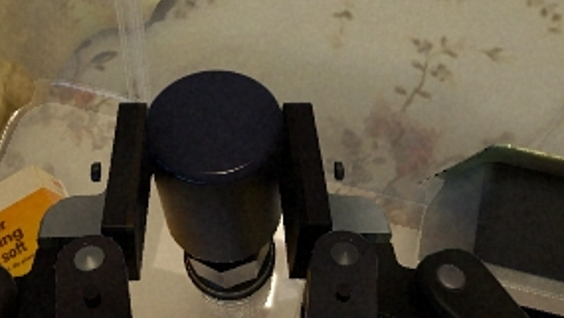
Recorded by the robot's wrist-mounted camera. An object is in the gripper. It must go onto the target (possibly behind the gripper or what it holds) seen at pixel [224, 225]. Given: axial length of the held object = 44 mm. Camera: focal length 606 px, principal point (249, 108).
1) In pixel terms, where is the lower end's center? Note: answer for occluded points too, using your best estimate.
(223, 207)

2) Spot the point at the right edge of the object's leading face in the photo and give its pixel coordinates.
(282, 207)

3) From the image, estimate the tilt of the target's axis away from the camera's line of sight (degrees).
14

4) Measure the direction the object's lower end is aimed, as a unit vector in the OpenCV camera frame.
[0.03, 0.61, 0.79]

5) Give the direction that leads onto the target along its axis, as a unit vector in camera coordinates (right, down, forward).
[0.01, 0.41, 0.91]

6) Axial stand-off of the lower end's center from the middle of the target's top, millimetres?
Can't tell exactly when looking along the axis: probably 0 to 16 mm. A look from the side would settle it.

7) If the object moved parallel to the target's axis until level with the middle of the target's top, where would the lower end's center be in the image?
(225, 215)

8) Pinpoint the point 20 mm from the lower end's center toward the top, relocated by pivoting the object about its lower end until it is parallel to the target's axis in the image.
(219, 187)

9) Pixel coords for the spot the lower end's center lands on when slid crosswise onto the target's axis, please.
(222, 217)

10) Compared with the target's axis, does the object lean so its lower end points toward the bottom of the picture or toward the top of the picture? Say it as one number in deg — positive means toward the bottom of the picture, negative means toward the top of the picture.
13

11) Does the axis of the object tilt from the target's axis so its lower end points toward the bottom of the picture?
Yes

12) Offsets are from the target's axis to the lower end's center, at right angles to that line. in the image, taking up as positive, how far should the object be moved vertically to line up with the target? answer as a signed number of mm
-3 mm

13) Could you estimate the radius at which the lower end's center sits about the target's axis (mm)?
3
